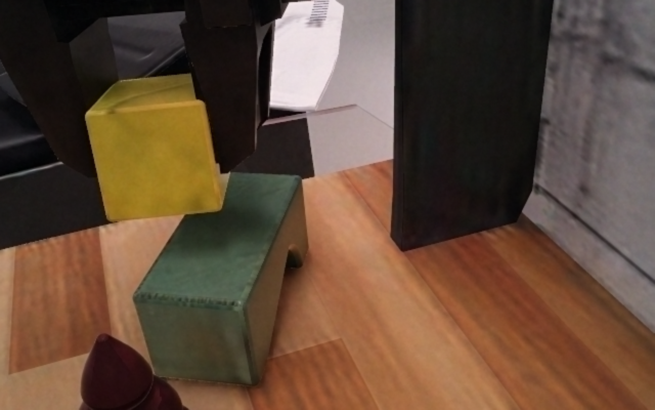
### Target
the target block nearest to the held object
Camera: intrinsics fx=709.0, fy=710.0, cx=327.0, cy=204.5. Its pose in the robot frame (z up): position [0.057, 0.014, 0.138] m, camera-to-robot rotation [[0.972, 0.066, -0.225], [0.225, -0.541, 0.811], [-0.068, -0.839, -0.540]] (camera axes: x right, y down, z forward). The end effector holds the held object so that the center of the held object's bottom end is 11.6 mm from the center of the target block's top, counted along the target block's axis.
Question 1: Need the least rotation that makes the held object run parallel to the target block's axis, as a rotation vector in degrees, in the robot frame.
[7, 3, 0]

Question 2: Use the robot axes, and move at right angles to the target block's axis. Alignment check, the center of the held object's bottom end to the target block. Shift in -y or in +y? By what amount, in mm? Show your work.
Move right ≈ 11.7 mm, along [0.89, 0.46, 0.00]
Move away from the camera ≈ -3.1 mm, along [-0.46, 0.89, 0.00]
y: 11.7 × 0.46 + -3.1 × 0.89 = 2.6 mm
Final answer: 2.6 mm +y

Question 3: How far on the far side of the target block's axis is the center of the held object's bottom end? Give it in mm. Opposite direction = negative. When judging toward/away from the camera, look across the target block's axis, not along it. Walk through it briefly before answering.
Leading end at (174, 194), target block at (225, 227)
Gap along the axis ≈ 11.6 mm
Pushed straight on, it lands at (181, 230)
Its miss has a component of 6.1 px away from the camera
Scale that way ≈ 1.99 px/mm
Offset = 6.1 / 1.99 = 3.1 mm
Final answer: 3.1

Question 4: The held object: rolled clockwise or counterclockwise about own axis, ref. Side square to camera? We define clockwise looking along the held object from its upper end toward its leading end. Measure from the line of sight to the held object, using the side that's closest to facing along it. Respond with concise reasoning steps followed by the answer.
Across its leading end, its midline runs from (120, 199) to (227, 188)
Square to the camera, that would run from (119, 204) to (227, 184)
So it's rolled about 13° clockwise
Final answer: Clockwise

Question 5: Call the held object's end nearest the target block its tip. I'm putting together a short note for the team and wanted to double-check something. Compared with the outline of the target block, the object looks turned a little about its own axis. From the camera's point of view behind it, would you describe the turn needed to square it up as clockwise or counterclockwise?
Clockwise

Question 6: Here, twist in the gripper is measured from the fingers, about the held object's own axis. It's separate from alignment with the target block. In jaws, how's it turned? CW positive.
-8°

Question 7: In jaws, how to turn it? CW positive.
+8°

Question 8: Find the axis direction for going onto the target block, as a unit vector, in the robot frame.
[0.00, 0.00, -1.00]

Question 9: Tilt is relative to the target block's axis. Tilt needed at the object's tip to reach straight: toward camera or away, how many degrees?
Away, 8°
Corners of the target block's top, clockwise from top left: (211, 169), (302, 173), (244, 305), (128, 296)
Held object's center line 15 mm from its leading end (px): (163, 141)
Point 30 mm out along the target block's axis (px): (208, 130)
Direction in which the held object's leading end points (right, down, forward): [0.09, 0.90, 0.42]
